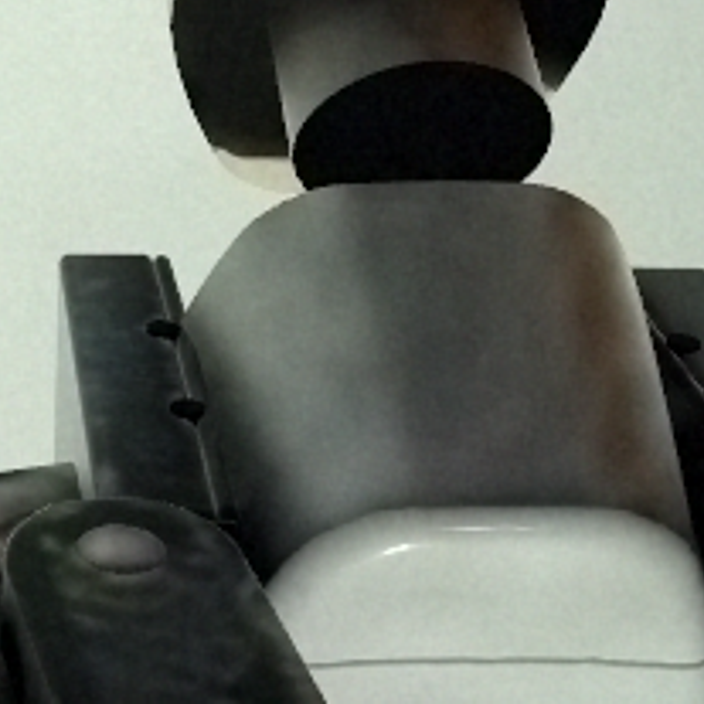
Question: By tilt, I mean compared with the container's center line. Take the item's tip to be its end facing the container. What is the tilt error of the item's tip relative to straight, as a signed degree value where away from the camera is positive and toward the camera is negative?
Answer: +5°
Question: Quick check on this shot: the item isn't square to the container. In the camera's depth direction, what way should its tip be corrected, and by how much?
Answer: Toward the camera, 5°
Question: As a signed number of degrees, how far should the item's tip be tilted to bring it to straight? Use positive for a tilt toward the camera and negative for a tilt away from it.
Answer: +5°
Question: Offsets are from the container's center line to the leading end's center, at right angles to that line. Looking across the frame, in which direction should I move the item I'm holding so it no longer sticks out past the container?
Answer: To the right.
